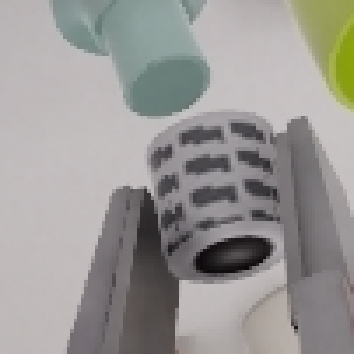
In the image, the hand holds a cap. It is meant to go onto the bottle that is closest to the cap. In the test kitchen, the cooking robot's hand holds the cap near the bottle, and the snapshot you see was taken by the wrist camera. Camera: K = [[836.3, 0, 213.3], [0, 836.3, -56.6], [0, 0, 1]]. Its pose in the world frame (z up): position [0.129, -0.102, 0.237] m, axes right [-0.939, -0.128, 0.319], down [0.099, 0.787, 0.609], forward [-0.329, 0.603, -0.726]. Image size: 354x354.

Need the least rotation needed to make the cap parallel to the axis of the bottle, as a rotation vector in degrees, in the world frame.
[6, -7, 0]
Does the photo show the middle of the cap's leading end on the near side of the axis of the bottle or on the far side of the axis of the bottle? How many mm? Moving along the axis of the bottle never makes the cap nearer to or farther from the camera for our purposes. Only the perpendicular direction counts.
Far side, 2 mm
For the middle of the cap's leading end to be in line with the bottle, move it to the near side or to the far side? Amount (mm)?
Near side, 2 mm
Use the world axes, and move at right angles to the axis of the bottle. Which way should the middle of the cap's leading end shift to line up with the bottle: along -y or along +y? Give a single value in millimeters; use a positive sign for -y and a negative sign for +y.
1
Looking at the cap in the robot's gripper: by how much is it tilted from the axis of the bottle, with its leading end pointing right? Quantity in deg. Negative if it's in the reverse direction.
8.5
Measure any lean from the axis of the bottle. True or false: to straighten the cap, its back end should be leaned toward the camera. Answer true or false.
true
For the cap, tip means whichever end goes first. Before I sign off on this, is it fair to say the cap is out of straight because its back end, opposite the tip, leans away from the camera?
Yes
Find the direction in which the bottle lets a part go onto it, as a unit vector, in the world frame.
[0.00, 0.00, -1.00]
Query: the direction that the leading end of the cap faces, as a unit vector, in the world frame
[-0.12, -0.11, -0.99]
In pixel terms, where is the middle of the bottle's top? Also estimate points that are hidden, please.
(168, 86)
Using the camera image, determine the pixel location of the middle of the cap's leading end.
(210, 148)
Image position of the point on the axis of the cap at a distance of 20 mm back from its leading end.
(230, 239)
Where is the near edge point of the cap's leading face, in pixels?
(197, 114)
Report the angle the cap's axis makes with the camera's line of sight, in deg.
59.5 degrees
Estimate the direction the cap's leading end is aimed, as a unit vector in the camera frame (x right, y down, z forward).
[-0.19, -0.70, 0.69]
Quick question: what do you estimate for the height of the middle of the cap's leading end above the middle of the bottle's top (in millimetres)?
18 mm
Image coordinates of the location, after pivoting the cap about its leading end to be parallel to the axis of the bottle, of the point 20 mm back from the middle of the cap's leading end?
(244, 231)
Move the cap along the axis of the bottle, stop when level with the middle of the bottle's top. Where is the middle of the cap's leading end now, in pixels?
(185, 85)
